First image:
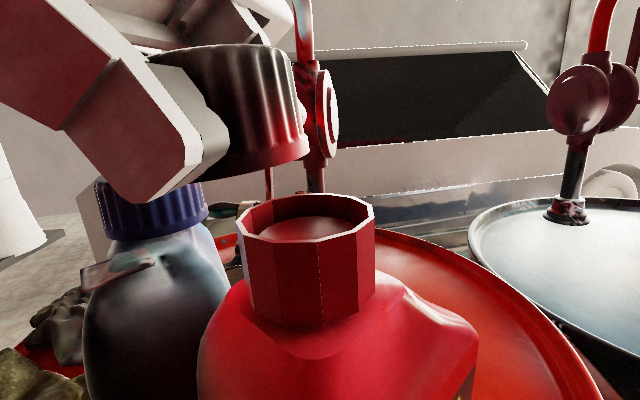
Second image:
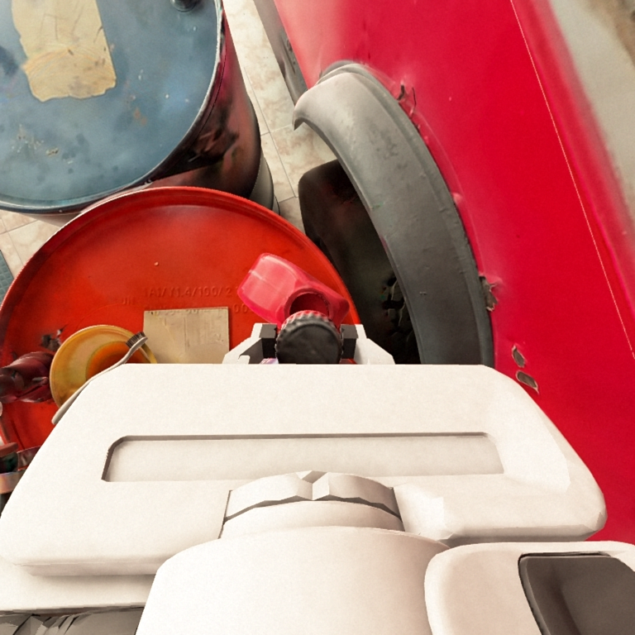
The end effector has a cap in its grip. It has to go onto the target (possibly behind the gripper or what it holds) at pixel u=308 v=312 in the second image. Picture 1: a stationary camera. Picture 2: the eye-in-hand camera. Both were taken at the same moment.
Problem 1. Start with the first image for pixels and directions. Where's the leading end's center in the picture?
(231,163)

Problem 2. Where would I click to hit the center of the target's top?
(305,212)

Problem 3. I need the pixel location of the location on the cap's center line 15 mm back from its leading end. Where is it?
(218,108)

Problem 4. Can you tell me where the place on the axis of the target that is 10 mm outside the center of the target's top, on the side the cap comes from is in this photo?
(302,178)

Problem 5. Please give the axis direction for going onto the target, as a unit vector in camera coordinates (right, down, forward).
[0.07, 0.95, 0.31]

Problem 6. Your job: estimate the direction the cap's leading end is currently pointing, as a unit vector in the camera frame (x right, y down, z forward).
[0.15, 0.95, 0.29]

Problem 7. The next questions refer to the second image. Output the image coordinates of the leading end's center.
(308,341)

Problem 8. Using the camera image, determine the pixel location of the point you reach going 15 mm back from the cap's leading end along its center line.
(309,346)

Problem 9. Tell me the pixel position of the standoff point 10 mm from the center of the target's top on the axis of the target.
(308,312)

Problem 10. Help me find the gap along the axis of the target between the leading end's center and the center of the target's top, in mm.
14.7

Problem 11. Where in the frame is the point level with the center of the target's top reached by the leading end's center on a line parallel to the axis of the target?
(308,339)

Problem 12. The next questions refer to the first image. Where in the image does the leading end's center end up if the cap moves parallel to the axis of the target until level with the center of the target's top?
(239,212)

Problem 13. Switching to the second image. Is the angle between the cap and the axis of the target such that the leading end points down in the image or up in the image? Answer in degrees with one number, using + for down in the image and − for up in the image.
-5.2

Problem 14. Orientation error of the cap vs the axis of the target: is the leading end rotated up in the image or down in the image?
Up

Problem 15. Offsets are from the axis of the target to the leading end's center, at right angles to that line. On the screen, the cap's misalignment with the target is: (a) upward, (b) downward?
(b) downward

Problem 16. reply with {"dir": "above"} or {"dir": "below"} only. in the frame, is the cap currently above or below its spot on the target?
{"dir": "below"}

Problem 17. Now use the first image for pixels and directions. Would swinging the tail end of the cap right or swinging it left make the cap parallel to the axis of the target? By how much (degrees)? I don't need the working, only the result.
4.8° right

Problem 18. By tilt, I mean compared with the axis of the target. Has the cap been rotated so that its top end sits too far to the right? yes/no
no
